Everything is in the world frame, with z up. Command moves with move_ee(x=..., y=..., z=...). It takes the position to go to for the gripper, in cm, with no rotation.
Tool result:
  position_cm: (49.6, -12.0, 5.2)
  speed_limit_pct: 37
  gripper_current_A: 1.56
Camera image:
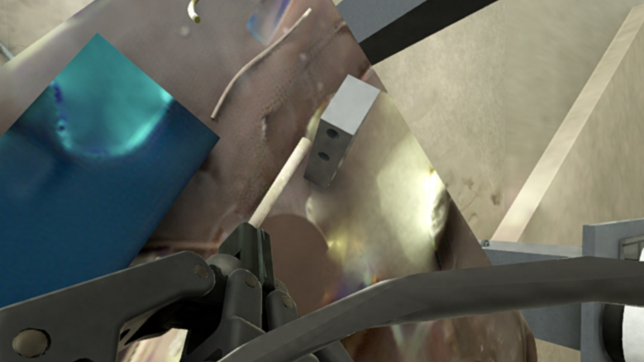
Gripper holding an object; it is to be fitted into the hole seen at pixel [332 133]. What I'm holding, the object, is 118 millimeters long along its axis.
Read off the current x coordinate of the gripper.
49.6 cm

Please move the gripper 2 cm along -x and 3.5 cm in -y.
move_ee(x=47.6, y=-15.5, z=5.2)
